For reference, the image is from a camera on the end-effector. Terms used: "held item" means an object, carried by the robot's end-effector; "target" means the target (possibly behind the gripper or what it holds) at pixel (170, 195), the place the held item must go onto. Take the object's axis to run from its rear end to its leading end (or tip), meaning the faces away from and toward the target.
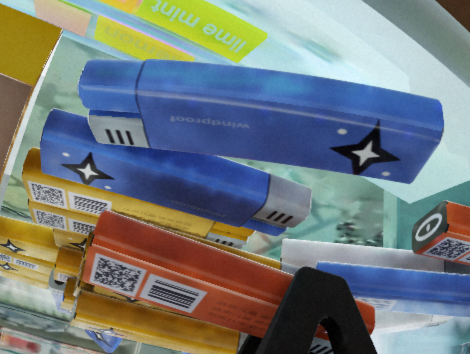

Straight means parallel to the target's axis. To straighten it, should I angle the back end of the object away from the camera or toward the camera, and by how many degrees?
Away from the camera, 14 degrees
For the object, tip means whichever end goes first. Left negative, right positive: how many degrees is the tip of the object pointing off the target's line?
2°
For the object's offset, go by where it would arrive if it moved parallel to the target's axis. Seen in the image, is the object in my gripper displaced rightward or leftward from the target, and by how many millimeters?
Rightward, 23 mm
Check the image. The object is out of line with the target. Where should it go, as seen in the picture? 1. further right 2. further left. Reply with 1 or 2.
2
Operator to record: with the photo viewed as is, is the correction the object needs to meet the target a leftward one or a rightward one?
Leftward
